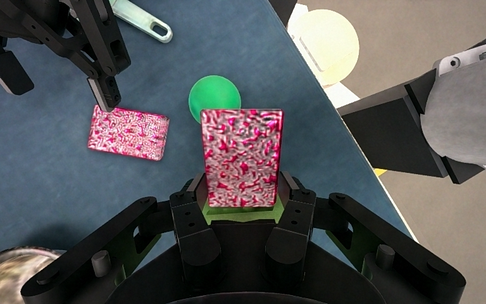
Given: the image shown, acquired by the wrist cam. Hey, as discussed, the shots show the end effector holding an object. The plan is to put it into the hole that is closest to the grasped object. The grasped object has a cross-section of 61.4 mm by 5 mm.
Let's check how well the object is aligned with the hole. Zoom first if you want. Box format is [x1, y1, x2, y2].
[140, 40, 330, 230]
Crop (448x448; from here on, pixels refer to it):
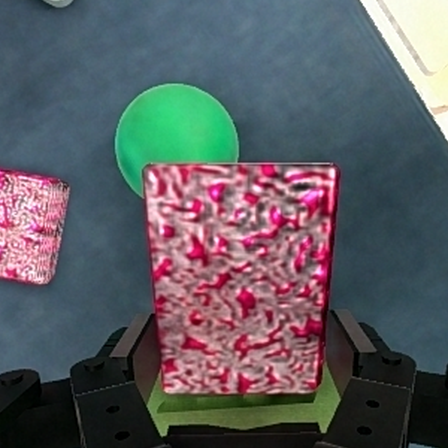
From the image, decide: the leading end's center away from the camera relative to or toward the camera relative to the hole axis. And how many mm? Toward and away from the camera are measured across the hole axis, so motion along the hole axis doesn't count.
Away, 2.2 mm
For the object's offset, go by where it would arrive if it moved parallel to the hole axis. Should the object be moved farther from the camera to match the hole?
No
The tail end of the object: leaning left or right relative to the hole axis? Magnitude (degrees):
Right, 1.1°
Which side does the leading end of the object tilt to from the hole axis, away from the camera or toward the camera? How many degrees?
Toward, 4.4°
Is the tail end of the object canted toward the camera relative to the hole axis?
No
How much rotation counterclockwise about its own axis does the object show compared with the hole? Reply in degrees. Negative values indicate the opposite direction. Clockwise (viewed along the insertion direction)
-3.3
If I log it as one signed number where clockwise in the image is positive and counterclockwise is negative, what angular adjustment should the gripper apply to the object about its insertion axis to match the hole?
-3.3°
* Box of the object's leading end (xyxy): [167, 387, 317, 396]
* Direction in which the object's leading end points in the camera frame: [0.00, 0.91, 0.42]
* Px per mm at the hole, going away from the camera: 2.0
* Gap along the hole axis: 2.5 mm
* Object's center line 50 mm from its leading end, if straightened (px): [240, 282]
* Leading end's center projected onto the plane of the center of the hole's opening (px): [243, 396]
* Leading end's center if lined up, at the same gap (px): [238, 396]
